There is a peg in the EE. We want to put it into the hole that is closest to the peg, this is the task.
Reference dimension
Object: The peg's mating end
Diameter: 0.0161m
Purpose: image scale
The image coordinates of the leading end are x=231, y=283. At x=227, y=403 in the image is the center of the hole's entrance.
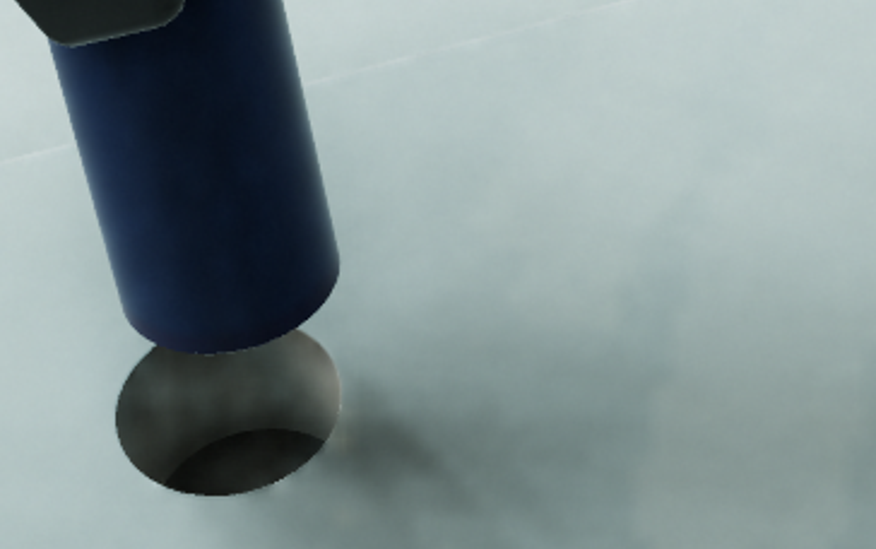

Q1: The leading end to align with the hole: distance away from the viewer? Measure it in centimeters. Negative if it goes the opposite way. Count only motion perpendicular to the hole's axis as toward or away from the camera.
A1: -0.14
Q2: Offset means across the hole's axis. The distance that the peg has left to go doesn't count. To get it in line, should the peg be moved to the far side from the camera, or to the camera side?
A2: To the camera side, 1.4 mm.
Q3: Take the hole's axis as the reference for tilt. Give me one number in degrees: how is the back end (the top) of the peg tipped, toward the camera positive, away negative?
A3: -9°
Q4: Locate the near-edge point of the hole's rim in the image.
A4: x=250, y=489
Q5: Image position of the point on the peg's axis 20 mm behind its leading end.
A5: x=175, y=62
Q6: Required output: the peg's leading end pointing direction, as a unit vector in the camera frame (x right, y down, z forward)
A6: [0.22, 0.72, 0.65]
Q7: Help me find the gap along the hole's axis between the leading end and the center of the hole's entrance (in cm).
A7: 1.11 cm
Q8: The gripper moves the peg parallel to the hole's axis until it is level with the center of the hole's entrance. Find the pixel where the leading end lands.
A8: x=256, y=380
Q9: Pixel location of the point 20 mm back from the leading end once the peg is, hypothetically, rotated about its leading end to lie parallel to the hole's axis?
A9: x=180, y=90
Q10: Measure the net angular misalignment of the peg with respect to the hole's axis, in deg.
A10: 9 degrees
